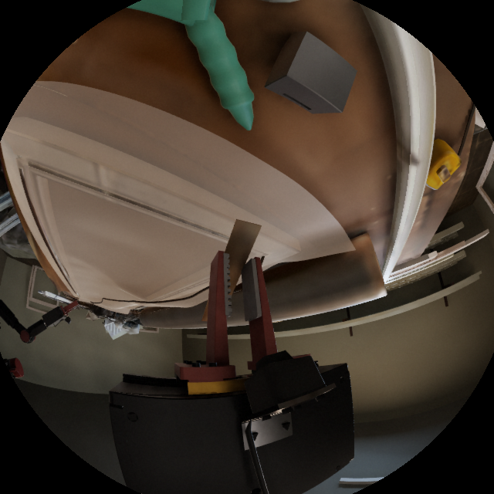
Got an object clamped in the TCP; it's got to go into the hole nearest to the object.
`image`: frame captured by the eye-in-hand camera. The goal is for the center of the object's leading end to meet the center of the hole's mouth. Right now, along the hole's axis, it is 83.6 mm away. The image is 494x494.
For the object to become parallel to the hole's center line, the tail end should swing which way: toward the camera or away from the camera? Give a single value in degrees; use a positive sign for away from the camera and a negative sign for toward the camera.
1
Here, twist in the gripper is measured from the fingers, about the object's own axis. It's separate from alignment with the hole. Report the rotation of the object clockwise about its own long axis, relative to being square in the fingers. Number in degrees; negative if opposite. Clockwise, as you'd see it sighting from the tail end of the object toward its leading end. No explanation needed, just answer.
-1
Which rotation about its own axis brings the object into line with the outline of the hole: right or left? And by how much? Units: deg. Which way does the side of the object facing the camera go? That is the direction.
Right, 3 deg
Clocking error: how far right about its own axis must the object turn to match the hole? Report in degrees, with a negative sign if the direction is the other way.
3
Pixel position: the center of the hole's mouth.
(297, 101)
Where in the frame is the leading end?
(249, 222)
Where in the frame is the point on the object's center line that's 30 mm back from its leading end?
(234, 259)
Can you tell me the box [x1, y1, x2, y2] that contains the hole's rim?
[282, 93, 311, 109]
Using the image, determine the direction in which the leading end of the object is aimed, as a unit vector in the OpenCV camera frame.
[0.35, -0.83, -0.43]
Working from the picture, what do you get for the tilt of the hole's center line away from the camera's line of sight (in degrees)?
69 deg
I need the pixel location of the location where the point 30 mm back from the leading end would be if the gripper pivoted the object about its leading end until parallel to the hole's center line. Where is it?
(235, 259)
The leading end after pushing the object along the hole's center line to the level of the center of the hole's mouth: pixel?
(297, 102)
